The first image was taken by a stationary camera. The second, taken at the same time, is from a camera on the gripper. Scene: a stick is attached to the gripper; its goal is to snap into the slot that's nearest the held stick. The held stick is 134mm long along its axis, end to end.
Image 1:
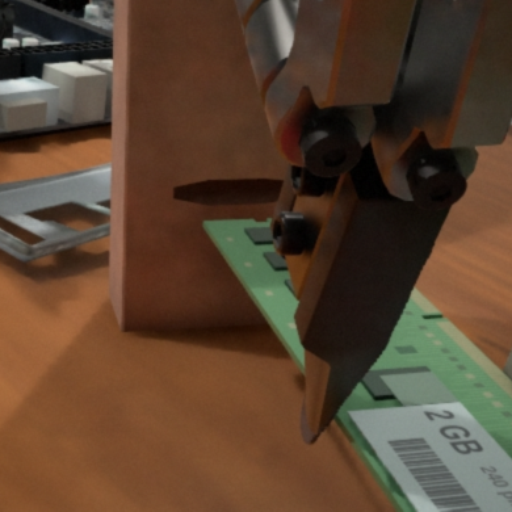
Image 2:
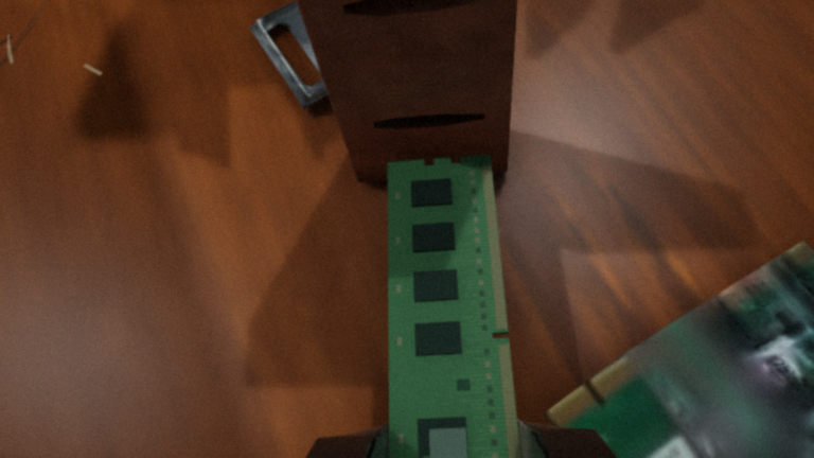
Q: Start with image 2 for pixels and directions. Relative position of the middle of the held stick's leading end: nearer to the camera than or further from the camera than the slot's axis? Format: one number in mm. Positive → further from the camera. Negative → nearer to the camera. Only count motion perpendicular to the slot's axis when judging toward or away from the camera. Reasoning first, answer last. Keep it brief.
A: Image 2: leading end at [438, 159], slot at [428, 121]
Image 1: leading end at [272, 220], slot at [248, 191]
Let g be the gap along the axis, d the offset away from image 2's camera, and s the offset to the right in image 2
s ≈ 2.5 mm
In image 2 it looks 11.0 mm out along the axis: 0.81 g + 0.58 d = 11.0
In image 1 it looks 0.6 mm across the axis (right is positive): -0.63 d + 0.78 s = 0.6
Solving: g = 12.0 mm, d = 2.1 mm
Answer: 2.1

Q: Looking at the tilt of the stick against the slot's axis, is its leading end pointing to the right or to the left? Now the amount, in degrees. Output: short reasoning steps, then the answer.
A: Leading end at [438, 159]
50 mm back along its center line: [444, 320]
If it were straight, that would be at [446, 323]
The difference has a component of 1.5 px to the left
At about 3.91 px/mm, that's 1.5 / 3.91 = 0.4 mm
Its rear end leans asin(0.4 / 50) = 0° that way
Answer: 0°

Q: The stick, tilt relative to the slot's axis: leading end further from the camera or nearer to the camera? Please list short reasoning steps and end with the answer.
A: If it were straight, the stick would be seen about 58° from end-on
It's seen about 55° from end-on
Its rear end leans 58 - 55 = 3° nearer to the camera, so its leading end points further from the camera
Answer: further

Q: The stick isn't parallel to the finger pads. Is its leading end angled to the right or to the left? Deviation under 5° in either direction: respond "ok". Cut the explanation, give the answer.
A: ok
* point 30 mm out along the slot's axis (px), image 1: [285, 244]
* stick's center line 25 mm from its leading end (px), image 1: [306, 261]
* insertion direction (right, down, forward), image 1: [-0.25, -0.39, 0.89]
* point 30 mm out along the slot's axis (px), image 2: [432, 210]
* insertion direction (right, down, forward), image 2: [-0.02, -0.90, 0.44]
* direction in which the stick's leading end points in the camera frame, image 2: [-0.01, -0.87, 0.49]
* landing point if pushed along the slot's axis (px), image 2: [437, 124]
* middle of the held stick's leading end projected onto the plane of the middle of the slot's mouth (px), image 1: [258, 200]

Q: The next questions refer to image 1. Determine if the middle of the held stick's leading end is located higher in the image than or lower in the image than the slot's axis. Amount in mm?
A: 2.3 mm lower

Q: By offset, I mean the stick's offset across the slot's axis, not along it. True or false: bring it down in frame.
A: False

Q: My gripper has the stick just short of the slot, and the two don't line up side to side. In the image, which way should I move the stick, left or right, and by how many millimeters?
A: Left, 2.2 mm
